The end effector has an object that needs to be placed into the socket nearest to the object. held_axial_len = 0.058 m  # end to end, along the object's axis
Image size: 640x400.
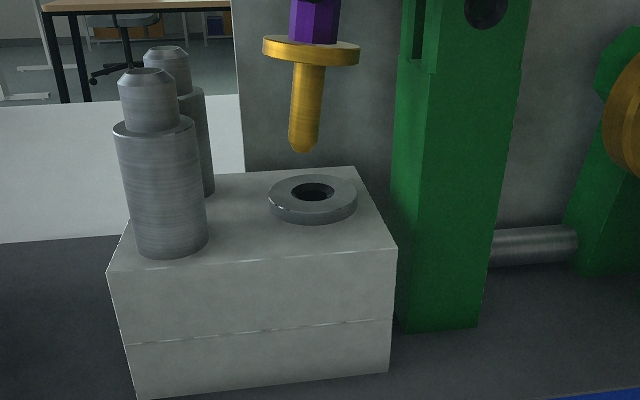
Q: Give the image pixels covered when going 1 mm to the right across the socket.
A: 3.4
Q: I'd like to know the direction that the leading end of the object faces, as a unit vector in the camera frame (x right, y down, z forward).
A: [-0.11, 0.91, 0.39]
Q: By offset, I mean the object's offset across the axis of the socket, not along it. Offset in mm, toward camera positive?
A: 5 mm
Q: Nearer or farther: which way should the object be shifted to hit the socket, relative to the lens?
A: Farther
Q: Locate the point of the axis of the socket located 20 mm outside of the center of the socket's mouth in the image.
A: (311, 125)
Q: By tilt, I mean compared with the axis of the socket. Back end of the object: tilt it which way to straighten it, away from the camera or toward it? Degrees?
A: Toward the camera, 3°
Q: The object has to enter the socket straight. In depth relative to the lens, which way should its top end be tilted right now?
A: Toward the lens
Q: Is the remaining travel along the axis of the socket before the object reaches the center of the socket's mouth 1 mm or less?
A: no
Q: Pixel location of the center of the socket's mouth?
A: (312, 191)
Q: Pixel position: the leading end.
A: (301, 150)
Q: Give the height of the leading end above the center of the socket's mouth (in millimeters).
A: 15
